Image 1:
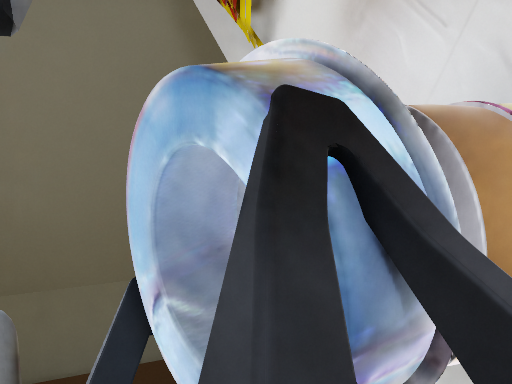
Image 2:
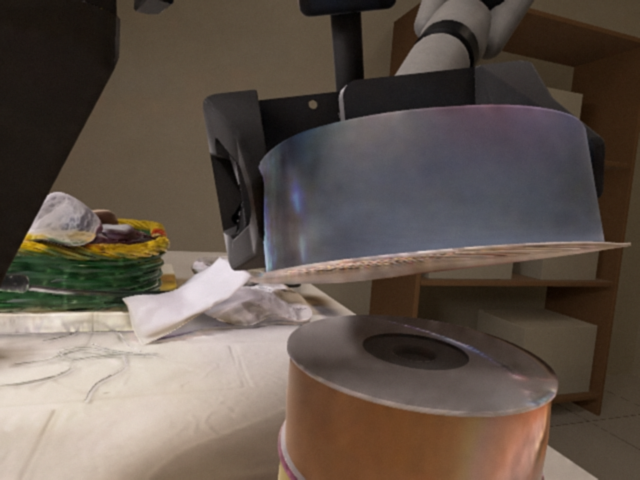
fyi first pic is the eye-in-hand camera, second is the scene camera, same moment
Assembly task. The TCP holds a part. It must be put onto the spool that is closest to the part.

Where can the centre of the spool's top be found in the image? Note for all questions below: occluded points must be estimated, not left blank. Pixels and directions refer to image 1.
x=380, y=237
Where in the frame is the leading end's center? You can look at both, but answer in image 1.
x=303, y=230
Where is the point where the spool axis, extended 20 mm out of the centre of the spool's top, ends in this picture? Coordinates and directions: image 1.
x=312, y=245
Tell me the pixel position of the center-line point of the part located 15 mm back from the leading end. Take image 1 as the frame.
x=255, y=245
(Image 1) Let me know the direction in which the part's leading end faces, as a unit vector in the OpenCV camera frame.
[0.78, -0.17, 0.60]
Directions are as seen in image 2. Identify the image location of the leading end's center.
x=419, y=271
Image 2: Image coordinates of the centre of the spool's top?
x=414, y=349
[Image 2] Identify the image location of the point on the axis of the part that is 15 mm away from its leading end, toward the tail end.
x=412, y=214
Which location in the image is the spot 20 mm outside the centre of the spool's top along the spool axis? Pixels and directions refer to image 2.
x=421, y=276
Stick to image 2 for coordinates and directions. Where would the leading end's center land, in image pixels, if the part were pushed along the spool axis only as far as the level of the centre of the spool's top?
x=412, y=353
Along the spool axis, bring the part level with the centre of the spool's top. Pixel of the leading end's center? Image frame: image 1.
x=378, y=223
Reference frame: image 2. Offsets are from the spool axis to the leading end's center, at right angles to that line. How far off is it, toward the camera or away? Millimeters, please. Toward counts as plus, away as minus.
+4 mm
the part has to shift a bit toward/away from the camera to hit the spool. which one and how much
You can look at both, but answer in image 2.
away, 4 mm
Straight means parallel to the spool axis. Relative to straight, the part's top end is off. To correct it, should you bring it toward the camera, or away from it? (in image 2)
toward
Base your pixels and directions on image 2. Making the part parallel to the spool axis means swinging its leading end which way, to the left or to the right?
Left
